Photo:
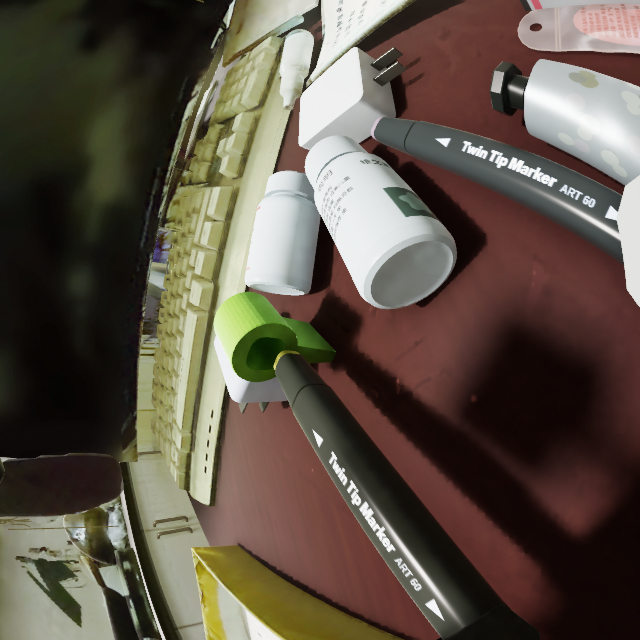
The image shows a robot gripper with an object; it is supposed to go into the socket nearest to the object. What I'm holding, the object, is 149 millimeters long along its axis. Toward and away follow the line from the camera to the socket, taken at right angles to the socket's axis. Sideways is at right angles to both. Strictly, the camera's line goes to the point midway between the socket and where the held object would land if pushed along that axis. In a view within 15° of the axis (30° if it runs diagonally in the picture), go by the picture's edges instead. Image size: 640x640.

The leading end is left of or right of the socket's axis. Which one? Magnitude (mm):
Right, 5 mm

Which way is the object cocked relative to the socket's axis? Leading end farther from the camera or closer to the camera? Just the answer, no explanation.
Farther

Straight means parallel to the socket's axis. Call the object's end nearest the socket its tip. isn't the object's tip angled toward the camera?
no

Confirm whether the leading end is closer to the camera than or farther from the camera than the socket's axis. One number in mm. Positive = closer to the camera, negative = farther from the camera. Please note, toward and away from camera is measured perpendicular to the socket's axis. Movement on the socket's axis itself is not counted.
-9

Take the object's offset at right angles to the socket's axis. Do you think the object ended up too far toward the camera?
No

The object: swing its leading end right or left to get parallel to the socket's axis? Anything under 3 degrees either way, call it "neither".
neither

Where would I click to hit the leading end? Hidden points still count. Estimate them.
(286, 360)

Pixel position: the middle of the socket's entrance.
(265, 354)

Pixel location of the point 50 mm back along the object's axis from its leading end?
(344, 448)

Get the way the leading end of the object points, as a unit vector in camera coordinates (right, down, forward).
[-0.43, -0.46, 0.77]

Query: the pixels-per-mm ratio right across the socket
2.5

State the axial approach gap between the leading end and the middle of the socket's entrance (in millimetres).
1 mm

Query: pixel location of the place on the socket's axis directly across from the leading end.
(267, 355)

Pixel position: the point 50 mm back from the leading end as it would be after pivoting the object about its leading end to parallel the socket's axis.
(353, 449)

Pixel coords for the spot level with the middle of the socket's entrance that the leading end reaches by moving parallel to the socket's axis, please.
(285, 359)

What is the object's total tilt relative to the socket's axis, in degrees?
5 degrees
